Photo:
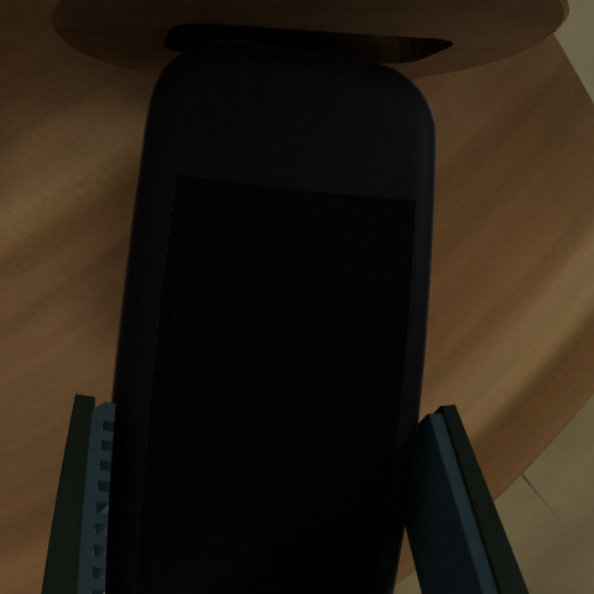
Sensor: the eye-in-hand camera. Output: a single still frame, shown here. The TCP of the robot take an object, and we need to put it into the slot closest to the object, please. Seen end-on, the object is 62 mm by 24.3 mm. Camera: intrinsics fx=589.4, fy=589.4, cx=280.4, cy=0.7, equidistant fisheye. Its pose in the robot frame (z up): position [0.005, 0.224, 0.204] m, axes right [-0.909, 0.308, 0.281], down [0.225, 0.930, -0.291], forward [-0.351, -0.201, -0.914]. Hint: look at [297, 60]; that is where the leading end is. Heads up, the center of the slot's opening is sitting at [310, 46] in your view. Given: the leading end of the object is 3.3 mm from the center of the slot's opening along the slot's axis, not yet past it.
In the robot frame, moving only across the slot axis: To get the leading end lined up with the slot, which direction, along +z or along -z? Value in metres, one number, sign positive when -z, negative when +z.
-0.0004

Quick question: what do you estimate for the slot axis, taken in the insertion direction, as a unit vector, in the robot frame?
[-0.31, -0.95, 0.00]

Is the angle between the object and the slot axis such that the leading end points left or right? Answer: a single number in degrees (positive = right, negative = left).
5

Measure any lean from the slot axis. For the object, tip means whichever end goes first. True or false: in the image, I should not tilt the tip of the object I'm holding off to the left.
False

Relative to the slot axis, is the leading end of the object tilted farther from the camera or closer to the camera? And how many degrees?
7 deg farther

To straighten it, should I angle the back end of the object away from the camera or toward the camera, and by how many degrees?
Away from the camera, 7 degrees

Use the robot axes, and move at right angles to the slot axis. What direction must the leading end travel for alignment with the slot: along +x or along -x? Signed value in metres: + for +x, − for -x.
-0.0029

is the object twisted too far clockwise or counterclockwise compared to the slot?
counterclockwise

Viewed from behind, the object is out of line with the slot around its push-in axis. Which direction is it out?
Counterclockwise

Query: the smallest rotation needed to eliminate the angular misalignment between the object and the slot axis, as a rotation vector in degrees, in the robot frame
[-5, 2, 7]
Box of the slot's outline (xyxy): [160, 20, 465, 64]
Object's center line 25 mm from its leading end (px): [288, 171]
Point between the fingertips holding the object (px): [265, 440]
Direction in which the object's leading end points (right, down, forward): [0.09, -0.91, 0.41]
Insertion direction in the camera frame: [-0.01, -0.95, 0.30]
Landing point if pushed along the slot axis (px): [297, 46]
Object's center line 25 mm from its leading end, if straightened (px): [299, 173]
